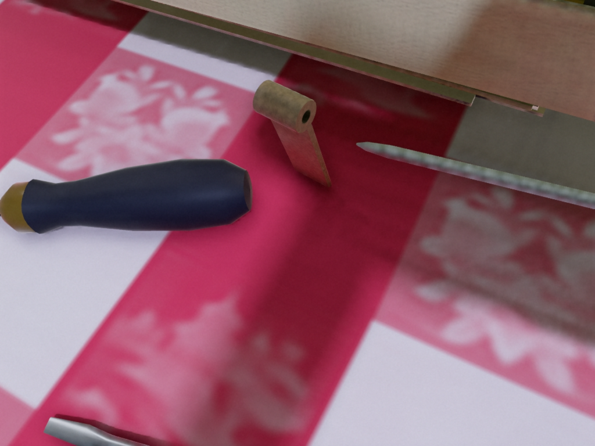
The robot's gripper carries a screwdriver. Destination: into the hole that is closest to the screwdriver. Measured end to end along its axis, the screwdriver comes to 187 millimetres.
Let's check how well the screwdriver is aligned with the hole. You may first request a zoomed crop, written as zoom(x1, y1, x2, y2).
zoom(290, 0, 500, 210)
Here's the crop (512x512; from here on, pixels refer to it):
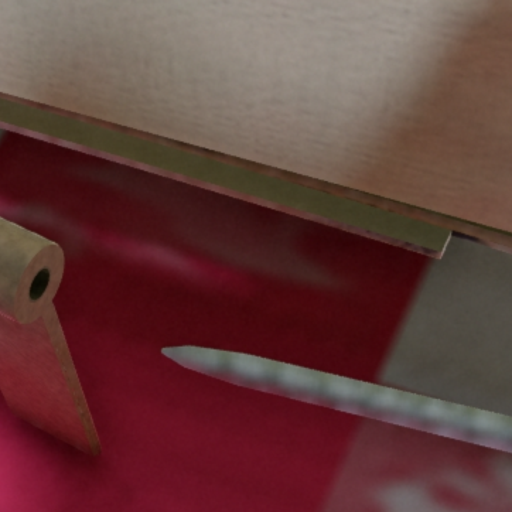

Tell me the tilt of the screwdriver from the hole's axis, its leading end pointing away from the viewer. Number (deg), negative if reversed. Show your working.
If it were straight, the screwdriver would be seen about 69° from end-on
It's seen about 70° from end-on
Its rear end leans 70 - 69 = 1° away from the viewer, so its leading end points toward the viewer
Answer: -1

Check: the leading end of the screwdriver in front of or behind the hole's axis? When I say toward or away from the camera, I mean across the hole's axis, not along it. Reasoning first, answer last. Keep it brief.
Leading end at (162, 350), hole at (39, 284)
Gap along the axis ≈ 21.5 mm
Pushed straight in, it lands at (41, 291)
Its miss has a component of 4.4 px away from the viewer
Scale that way ≈ 3.0 px/mm
Offset = 4.4 / 3.0 = 1.5 mm
Answer: Behind

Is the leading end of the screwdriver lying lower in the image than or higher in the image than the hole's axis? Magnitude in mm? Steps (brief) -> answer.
Leading end at (162, 350), hole at (39, 284)
Gap along the axis ≈ 21.5 mm
Pushed straight in, it lands at (41, 291)
Its miss has a component of 5.7 px toward the bottom of the picture
Scale that way ≈ 6.83 px/mm
Offset = 5.7 / 6.83 = 0.8 mm
Answer: Lower, 0.8 mm

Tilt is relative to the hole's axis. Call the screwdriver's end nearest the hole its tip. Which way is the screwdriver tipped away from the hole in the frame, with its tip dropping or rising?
dropping

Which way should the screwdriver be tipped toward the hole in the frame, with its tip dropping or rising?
rising
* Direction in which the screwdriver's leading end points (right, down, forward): [-0.88, -0.28, 0.39]
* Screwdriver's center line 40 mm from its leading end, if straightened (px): (416, 473)
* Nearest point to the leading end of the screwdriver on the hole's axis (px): (161, 343)
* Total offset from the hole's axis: 1.7 mm
